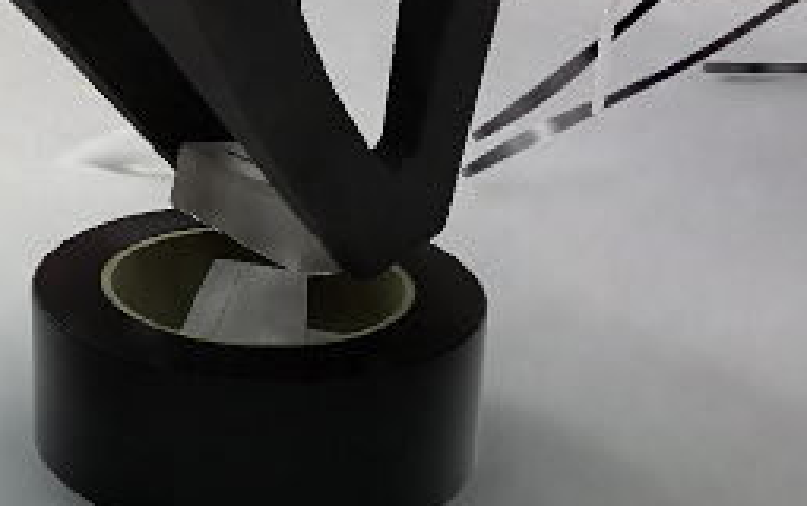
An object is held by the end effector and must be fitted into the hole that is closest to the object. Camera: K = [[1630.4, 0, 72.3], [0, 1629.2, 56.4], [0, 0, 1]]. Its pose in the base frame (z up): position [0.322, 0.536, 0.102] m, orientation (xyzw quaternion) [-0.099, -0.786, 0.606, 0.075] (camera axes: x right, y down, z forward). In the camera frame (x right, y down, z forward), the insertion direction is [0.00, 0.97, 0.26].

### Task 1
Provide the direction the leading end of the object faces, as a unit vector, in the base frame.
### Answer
[0.21, 0.03, -0.98]
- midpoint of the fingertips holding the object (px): (318, 213)

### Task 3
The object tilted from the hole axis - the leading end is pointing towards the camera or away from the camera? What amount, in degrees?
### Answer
6 deg towards

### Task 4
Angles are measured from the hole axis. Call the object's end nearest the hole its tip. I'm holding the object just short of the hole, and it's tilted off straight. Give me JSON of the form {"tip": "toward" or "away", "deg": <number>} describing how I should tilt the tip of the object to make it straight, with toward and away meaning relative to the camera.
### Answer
{"tip": "away", "deg": 6}

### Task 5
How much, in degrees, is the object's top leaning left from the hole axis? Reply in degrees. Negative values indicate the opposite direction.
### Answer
-10

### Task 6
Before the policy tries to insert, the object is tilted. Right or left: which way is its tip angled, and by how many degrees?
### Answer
Left, 10 degrees

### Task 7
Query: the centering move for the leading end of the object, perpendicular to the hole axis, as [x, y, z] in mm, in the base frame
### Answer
[4.4, 1.1, 0.0]

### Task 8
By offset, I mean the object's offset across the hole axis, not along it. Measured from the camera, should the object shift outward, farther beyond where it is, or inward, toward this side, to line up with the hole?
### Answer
Inward

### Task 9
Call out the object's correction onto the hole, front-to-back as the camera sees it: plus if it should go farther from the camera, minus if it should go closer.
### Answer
-3 mm
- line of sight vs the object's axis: 76 deg

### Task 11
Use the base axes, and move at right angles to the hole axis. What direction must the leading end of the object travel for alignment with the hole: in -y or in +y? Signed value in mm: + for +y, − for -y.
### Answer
1
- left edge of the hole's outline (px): (110, 273)
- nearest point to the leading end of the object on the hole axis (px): (257, 242)
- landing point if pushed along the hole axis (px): (285, 273)
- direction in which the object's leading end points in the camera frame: [-0.19, 0.97, 0.17]
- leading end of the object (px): (286, 236)
